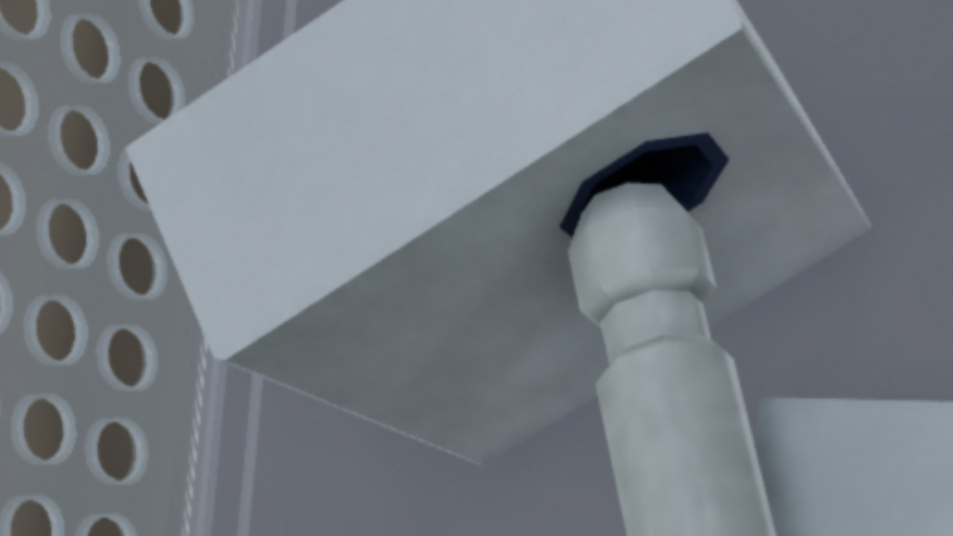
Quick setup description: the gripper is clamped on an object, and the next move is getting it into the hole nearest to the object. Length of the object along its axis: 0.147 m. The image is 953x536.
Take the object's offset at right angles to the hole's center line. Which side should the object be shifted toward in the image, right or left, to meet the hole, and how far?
Right, 2.0 mm
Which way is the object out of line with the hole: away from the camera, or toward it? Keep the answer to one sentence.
It is out of line toward the camera.
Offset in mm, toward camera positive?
3.3 mm
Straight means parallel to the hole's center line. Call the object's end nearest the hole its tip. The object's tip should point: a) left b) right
a
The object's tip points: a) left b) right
b
